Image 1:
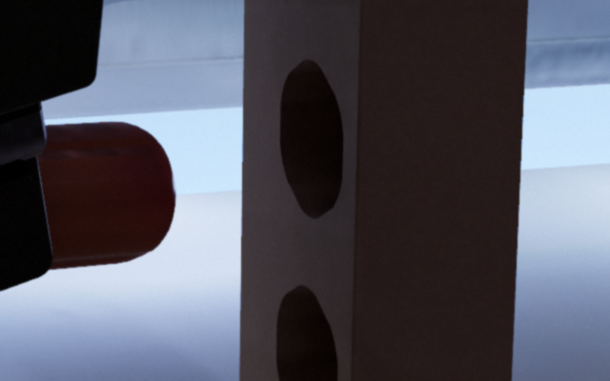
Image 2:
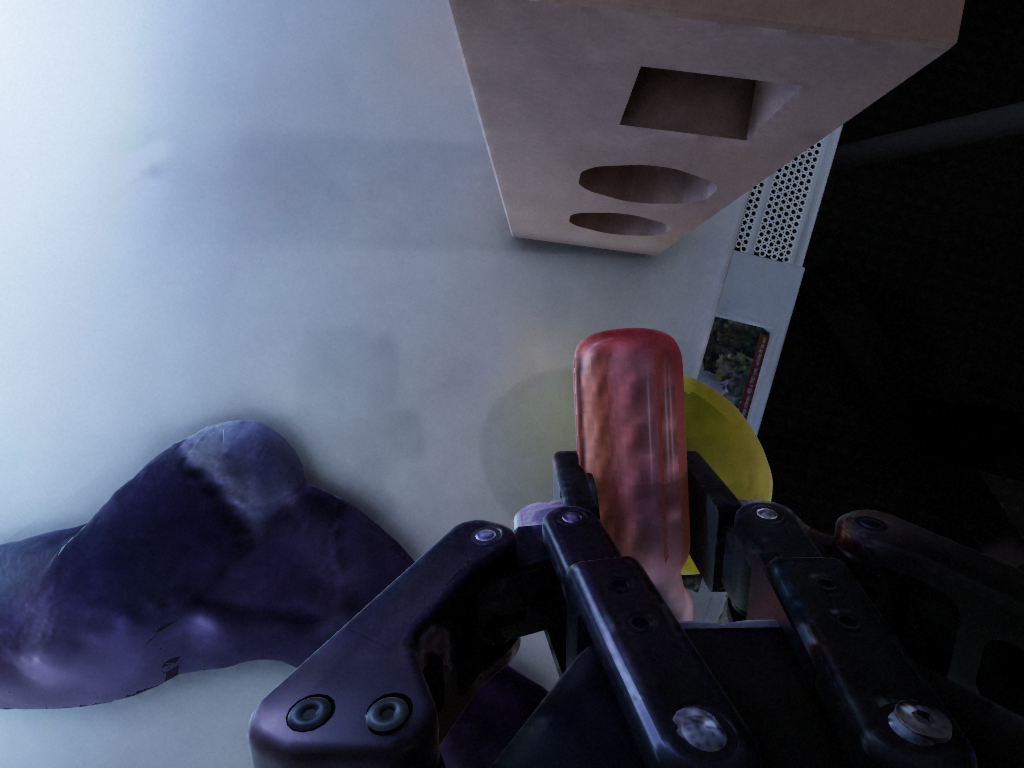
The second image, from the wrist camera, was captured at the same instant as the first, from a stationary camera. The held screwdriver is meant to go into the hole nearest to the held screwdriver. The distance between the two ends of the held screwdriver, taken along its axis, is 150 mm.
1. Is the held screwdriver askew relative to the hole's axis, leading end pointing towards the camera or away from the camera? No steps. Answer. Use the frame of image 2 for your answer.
Away
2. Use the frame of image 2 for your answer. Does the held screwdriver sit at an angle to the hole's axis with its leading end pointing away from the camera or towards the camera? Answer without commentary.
Away
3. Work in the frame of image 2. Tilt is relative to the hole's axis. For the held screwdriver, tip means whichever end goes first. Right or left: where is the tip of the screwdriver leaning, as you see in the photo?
left
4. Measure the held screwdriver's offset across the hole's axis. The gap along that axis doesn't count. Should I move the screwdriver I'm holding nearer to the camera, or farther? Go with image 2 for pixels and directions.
I should move it nearer.
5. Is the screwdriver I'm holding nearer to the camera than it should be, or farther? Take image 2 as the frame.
It's farther than it should be.
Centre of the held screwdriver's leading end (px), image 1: (156,189)
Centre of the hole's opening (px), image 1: (310,139)
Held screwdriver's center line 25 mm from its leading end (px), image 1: (50,197)
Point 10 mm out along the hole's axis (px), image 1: (267,143)
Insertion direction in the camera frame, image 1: [0.92, -0.09, 0.39]
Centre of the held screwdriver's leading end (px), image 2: (624,328)
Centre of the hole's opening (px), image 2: (645,186)
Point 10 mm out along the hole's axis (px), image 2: (639,227)
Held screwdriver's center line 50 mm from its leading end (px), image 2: (633,515)
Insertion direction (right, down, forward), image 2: [0.14, -0.99, -0.09]
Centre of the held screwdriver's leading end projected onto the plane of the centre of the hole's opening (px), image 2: (645,194)
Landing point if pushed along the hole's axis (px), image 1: (312,175)
